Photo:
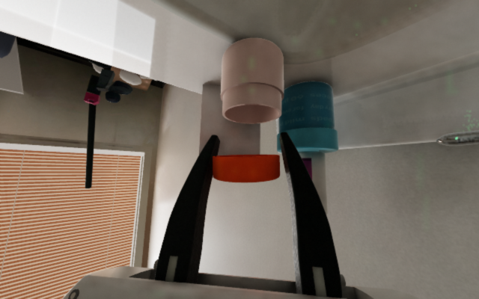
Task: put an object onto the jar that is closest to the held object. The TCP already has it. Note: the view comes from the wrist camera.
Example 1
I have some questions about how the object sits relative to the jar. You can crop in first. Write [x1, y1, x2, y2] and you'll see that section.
[190, 90, 310, 210]
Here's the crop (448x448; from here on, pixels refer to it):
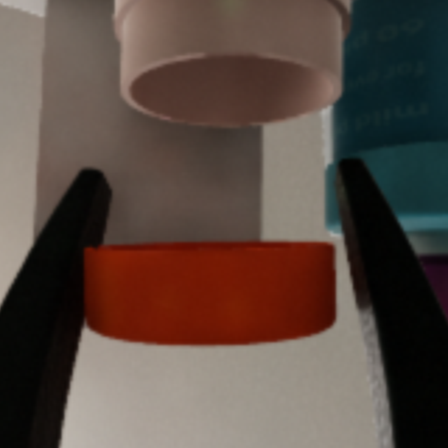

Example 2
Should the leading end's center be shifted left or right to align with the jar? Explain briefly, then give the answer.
Leading end at [208, 244], jar at [229, 95]
Gap along the axis ≈ 34.9 mm
Pushed straight on, it lands at [211, 95]
Its miss has a component of 18.9 px left
Scale that way ≈ 4.33 px/mm
Offset = 18.9 / 4.33 = 4.4 mm
Answer: Right

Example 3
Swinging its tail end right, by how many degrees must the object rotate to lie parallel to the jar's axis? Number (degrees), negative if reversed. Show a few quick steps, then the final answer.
Leading end at [208, 244]
10 mm back along its center line: [209, 289]
If it were straight, that would be at [207, 289]
The difference has a component of 1.6 px right
At about 4.49 px/mm, that's 1.6 / 4.49 = 0.4 mm
Its tail end leans asin(0.4 / 10) = 2° that way, so its leading end points left
Answer: -2

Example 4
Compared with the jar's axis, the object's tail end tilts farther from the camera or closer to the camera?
Farther
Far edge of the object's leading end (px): [209, 241]
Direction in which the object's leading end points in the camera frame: [-0.02, -1.00, 0.00]
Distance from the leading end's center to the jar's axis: 4.4 mm
